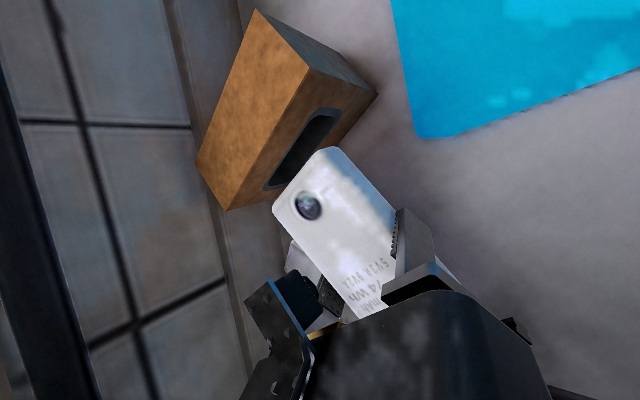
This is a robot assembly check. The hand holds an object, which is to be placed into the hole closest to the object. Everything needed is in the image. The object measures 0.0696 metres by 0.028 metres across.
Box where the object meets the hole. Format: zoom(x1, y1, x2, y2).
zoom(200, 50, 480, 330)
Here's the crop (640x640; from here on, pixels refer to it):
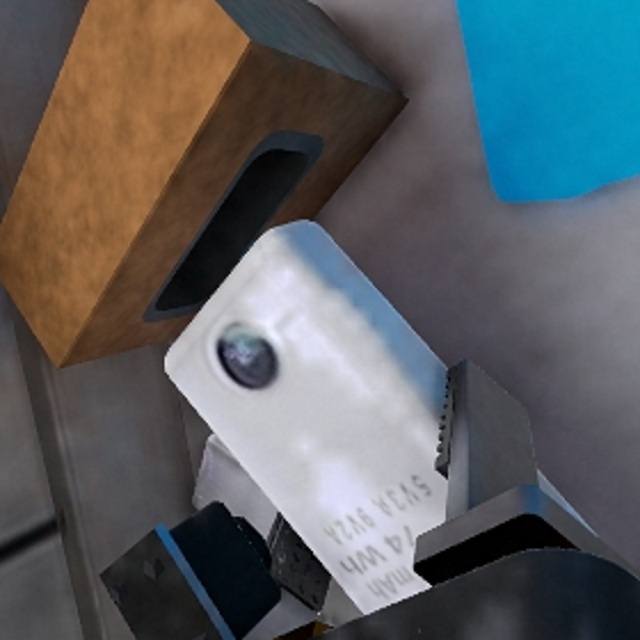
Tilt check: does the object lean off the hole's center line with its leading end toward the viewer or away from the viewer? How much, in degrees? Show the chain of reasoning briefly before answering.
If it were straight, the object would be seen about 69° from end-on
It's seen about 76° from end-on
Its back end leans 76 - 69 = 7° away from the viewer, so its leading end points toward the viewer
=> toward, 7°
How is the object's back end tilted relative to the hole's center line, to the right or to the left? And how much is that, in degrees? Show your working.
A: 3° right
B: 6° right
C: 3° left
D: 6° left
Leading end at (226, 290)
50 mm back along its center line: (330, 411)
If it were straight, that would be at (323, 416)
The difference has a component of 8.1 px to the right
At about 3.33 px/mm, that's 8.1 / 3.33 = 2.4 mm
Its back end leans asin(2.4 / 50) = 3° that way, so its leading end points to the left
=> A
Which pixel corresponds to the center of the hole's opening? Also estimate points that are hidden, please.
(228, 237)
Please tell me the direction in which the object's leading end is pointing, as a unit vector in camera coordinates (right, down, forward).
[-0.65, -0.76, 0.11]
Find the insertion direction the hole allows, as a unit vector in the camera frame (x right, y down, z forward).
[-0.59, -0.77, 0.25]
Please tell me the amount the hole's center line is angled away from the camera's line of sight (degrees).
65°
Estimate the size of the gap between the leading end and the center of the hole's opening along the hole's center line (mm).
13.9 mm
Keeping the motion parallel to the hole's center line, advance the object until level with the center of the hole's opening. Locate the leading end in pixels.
(201, 258)
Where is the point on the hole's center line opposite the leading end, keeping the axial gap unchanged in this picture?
(253, 269)
